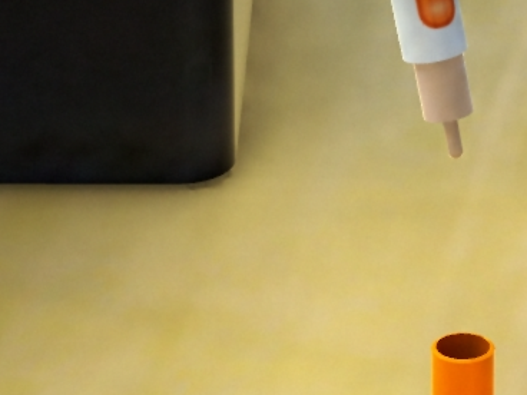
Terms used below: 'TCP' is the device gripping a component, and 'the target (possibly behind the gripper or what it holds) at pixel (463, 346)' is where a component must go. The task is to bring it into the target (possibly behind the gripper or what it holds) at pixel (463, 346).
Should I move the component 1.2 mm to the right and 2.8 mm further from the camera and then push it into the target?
No. Swing the component's upper end 10.5 deg to the right and 7.8 deg nearer to the camera, pivoting on its leading end. Then make that move, and slide it straight in.
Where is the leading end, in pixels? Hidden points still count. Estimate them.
x=457, y=158
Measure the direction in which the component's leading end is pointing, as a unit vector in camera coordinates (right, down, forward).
[0.18, 0.92, 0.34]
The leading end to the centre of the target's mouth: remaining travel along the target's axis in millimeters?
35.3 mm
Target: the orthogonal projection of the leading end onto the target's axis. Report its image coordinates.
x=464, y=150
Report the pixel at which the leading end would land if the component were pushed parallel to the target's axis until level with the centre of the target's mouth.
x=455, y=354
